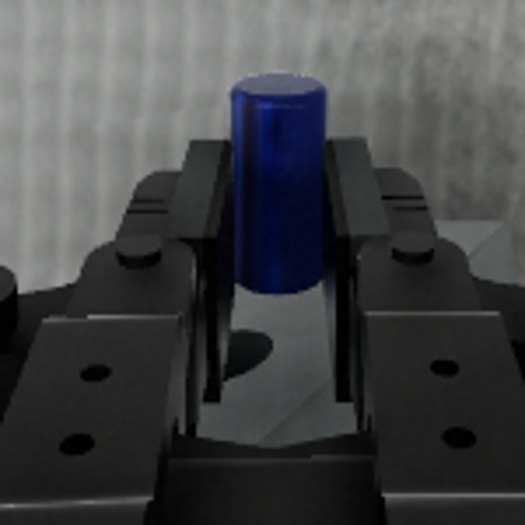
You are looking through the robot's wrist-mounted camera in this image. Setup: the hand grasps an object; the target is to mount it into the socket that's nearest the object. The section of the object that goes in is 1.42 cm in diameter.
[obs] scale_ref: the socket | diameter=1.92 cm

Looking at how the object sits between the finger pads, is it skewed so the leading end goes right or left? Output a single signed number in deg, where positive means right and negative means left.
0

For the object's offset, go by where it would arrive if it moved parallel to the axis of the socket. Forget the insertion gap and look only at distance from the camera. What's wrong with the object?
Too close to the camera.

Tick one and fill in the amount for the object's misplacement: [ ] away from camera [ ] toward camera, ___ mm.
Toward camera, 7.0 mm

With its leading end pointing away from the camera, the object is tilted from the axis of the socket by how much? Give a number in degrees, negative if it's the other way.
8

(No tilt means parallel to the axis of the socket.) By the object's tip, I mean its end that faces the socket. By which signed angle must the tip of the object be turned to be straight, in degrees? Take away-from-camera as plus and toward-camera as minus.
-8°

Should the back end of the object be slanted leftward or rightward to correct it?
It should be slanted leftward.

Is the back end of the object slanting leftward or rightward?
It slants rightward.

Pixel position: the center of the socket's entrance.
[214, 357]

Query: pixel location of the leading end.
[278, 274]

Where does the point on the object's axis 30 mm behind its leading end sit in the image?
[278, 85]

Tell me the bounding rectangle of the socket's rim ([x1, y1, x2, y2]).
[153, 330, 273, 387]

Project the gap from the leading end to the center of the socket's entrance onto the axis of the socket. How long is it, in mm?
13.2 mm

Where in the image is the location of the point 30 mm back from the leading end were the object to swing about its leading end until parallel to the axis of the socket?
[240, 84]

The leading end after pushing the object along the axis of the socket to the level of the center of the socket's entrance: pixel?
[295, 355]
